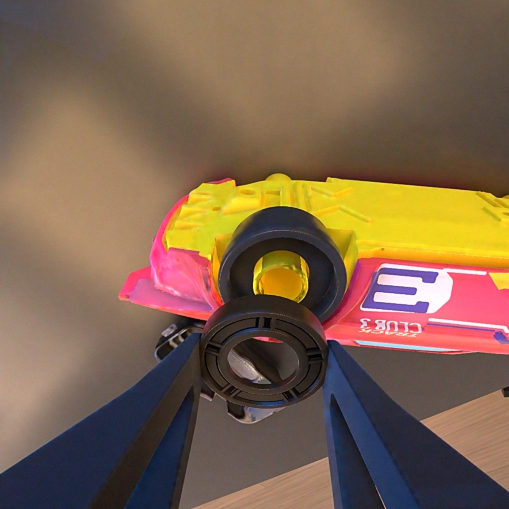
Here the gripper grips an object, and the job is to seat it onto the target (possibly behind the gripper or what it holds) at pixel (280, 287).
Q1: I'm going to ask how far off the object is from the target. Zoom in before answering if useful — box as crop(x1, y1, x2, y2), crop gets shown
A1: crop(150, 230, 350, 430)
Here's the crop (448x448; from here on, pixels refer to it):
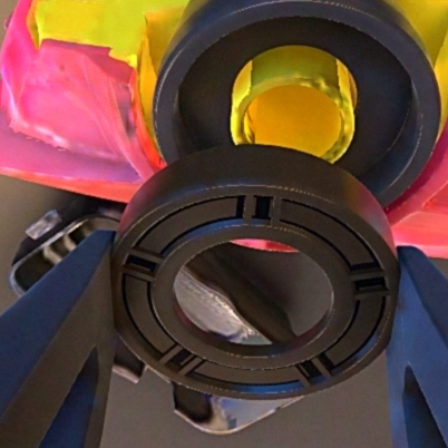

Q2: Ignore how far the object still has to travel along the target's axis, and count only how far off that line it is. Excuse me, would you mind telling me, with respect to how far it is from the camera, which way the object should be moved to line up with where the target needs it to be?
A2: Nearer the camera

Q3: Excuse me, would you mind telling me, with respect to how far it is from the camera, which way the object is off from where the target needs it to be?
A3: Too far from the camera
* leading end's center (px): (254, 255)
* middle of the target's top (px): (292, 128)
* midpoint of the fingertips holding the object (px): (253, 273)
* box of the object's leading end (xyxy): [117, 142, 394, 350]
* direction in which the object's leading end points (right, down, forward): [0.05, -0.49, 0.87]
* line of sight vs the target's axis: 35°
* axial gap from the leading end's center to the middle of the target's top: 2.4 cm
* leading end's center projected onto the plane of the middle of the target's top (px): (258, 151)
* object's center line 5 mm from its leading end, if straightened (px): (253, 282)
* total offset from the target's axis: 0.7 cm
